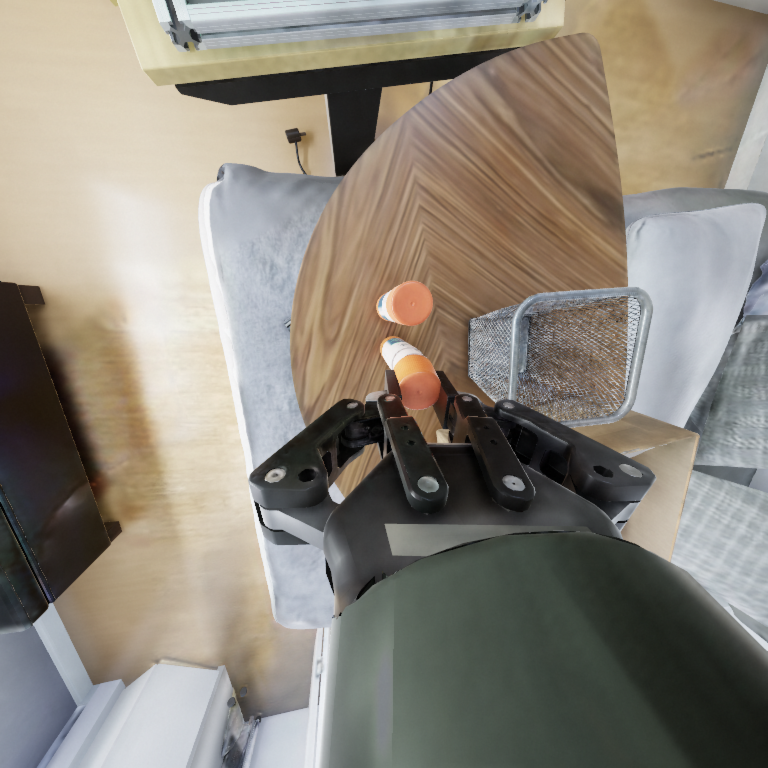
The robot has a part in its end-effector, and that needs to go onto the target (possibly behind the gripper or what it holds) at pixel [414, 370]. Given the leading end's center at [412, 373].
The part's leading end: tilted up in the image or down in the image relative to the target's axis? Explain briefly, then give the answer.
Leading end at [412, 373]
20 mm back along its center line: [418, 388]
If it were straight, that would be at [420, 381]
The difference has a component of 7.5 px down in the image
At about 1.59 px/mm, that's 7.5 / 1.59 = 4.7 mm
Its back end leans asin(4.7 / 20) = 14° that way, so its leading end points up in the image
Answer: Up
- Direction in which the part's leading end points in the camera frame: [-0.06, -0.49, 0.87]
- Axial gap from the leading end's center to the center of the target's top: 5.7 mm
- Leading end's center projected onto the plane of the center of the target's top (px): [411, 371]
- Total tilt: 14°
